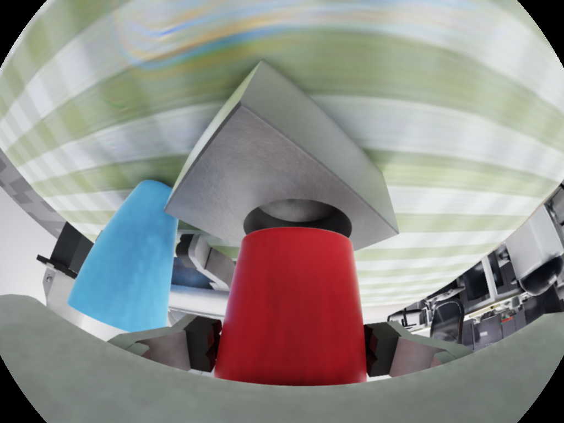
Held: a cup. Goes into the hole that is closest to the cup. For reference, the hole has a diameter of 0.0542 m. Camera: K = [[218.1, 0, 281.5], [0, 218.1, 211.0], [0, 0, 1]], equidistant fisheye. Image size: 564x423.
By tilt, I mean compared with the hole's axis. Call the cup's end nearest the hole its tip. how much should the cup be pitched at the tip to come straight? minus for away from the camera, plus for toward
-13°

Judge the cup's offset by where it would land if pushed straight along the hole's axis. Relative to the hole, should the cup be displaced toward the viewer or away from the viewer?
Away from the viewer
